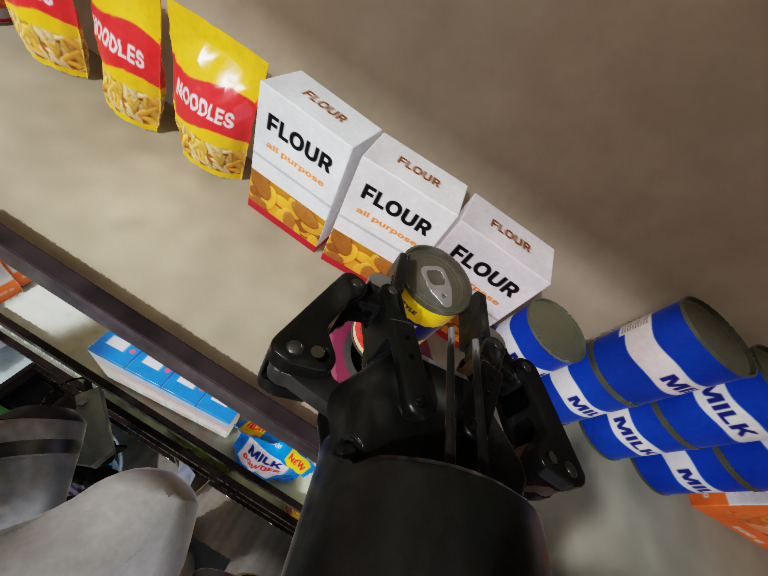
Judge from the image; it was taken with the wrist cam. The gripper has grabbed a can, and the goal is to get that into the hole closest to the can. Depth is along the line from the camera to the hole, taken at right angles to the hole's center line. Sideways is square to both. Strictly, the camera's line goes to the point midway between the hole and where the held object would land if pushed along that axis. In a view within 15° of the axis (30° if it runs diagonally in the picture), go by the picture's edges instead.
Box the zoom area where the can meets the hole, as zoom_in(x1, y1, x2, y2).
zoom_in(300, 270, 480, 450)
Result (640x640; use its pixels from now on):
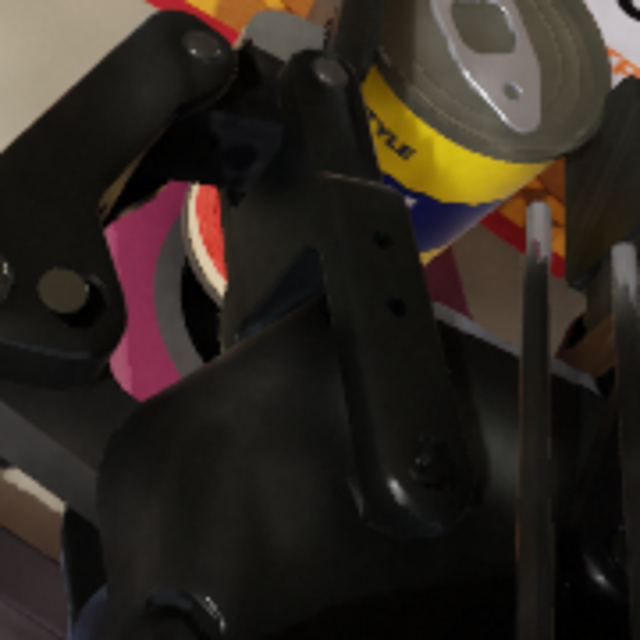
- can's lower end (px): (285, 235)
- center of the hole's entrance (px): (287, 303)
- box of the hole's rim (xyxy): [180, 201, 387, 415]
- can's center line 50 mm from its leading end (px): (382, 137)
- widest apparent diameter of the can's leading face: 220 px
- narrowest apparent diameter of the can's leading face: 181 px
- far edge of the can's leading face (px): (346, 175)
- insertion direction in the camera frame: [-0.40, 0.53, 0.75]
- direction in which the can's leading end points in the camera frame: [-0.41, 0.53, 0.74]
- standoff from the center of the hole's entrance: 7.2 mm
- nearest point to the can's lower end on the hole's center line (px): (299, 291)
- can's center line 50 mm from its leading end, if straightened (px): (378, 135)

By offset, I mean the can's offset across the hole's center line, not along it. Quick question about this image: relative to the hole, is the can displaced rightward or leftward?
It's displaced leftward.

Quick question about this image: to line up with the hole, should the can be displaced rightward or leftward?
It should be displaced rightward.

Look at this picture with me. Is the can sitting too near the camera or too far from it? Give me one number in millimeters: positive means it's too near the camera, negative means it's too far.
-8.5 mm

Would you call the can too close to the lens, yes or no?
No

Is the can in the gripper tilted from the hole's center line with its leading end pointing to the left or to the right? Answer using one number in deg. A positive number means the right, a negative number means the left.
-1
